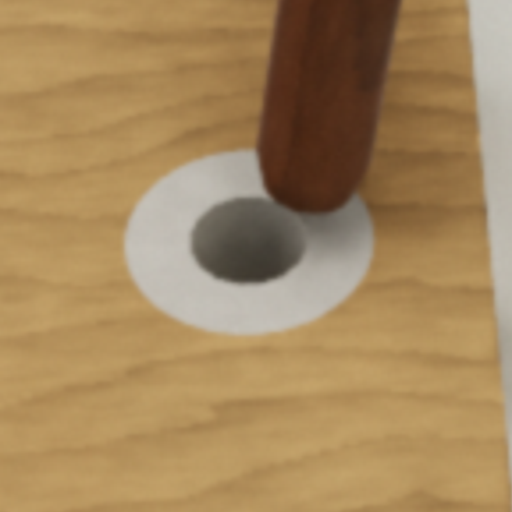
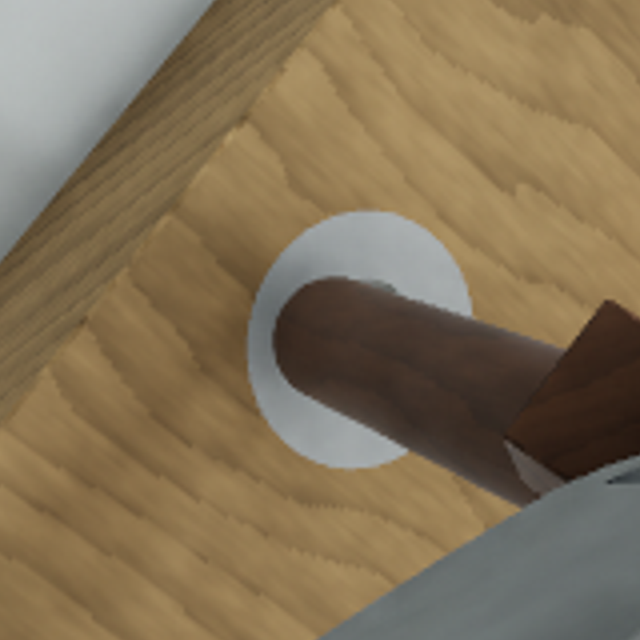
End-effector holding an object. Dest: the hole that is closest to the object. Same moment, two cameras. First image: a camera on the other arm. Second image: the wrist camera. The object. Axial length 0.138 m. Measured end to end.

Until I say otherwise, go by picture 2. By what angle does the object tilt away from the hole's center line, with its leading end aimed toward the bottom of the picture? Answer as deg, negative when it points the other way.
-3
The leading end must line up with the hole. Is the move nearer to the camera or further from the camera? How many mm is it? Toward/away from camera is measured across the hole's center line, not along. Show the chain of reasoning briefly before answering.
Picture 2: leading end at (319, 333), hole at (363, 339)
Picture 1: leading end at (308, 186), hole at (249, 240)
Let g be the gap along the axis, d the offset away from picture 2's camera, and s the offset downward in picture 2
s ≈ 0.4 mm
In picture 2 it looks -4.0 mm out along the axis: 0.5 g + 0.87 d = -4.0
In picture 1 it looks 4.7 mm out along the axis: 0.7 g - 0.31 d + 0.65 s = 4.7
Solving: g = 3.4 mm, d = -6.6 mm
Final answer: further, 6.6 mm
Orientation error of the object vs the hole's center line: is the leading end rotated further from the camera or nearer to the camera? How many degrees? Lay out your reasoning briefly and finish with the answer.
If it were straight, the object would be seen about 29° from end-on
It's seen about 19° from end-on
Its back end leans 29 - 19 = 10° nearer to the camera, so its leading end points further from the camera
Final answer: further, 10°
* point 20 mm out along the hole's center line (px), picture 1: (245, 80)
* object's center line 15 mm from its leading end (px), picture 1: (330, 52)
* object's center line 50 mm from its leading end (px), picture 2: (535, 424)
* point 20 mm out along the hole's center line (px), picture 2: (477, 366)
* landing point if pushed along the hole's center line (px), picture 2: (301, 328)
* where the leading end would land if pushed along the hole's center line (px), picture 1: (308, 213)
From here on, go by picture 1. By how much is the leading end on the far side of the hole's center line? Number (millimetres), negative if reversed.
3.3
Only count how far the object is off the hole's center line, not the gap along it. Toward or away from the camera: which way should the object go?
Toward the camera
